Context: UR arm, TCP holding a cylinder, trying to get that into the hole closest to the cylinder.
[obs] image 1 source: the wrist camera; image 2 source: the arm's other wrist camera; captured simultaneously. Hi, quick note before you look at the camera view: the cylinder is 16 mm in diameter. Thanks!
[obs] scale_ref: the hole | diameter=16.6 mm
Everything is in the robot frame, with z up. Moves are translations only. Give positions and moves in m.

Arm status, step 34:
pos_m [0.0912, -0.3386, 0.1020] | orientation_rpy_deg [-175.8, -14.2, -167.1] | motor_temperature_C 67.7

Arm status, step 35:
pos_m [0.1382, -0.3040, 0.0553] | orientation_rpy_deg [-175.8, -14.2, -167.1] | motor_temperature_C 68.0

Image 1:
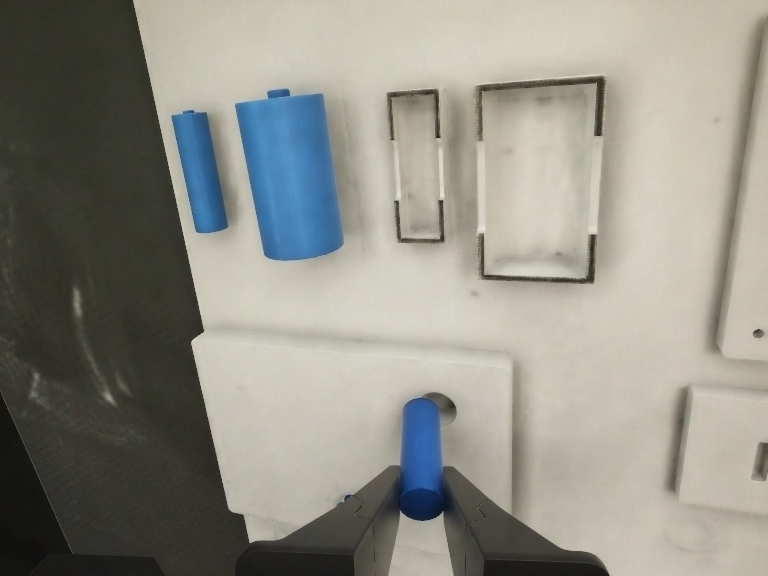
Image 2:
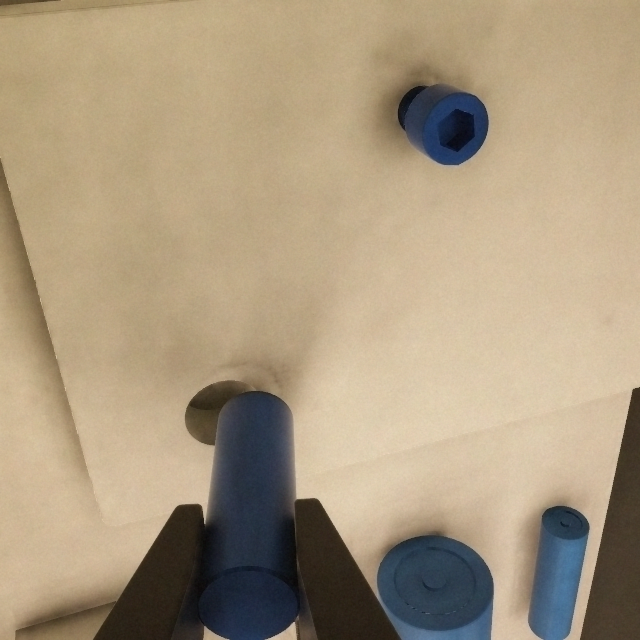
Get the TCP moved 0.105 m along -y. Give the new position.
[0.1382, -0.4090, 0.0553]
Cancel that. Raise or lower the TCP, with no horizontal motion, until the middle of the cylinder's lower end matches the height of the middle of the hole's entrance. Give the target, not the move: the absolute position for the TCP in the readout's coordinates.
[0.1382, -0.3040, 0.0510]
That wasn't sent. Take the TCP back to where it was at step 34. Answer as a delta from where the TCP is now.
[-0.0470, -0.0346, 0.0467]
